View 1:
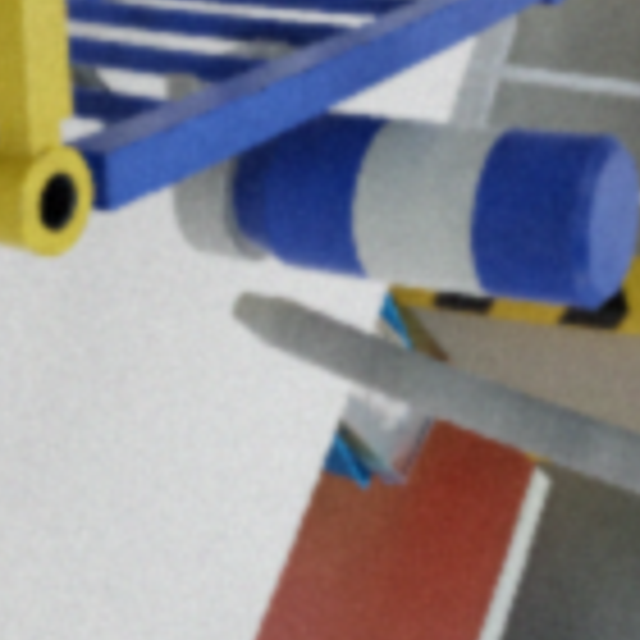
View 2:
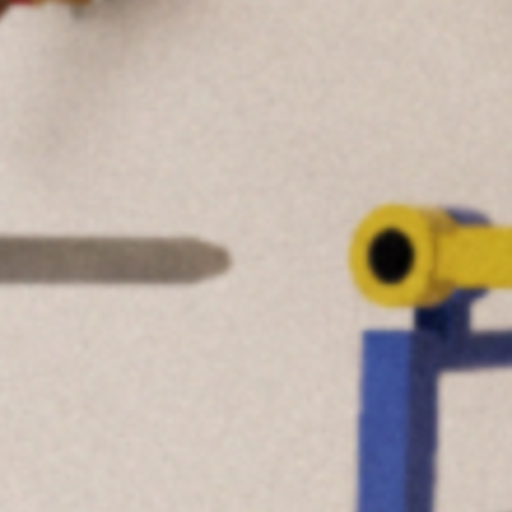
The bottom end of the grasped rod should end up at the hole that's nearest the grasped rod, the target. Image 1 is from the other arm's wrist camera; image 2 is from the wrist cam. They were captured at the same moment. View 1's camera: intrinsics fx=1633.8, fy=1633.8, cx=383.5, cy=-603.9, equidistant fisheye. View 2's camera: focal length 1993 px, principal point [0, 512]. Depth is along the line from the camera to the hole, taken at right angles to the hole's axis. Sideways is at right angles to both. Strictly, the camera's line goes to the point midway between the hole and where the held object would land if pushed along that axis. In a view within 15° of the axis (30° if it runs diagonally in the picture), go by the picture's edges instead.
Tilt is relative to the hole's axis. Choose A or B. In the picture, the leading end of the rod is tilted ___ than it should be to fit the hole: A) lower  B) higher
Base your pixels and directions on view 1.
B
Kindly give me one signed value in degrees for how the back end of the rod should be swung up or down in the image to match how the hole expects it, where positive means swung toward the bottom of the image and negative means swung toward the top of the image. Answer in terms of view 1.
-12.9°
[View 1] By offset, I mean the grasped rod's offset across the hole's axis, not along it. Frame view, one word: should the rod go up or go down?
up
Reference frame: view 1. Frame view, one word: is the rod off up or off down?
down
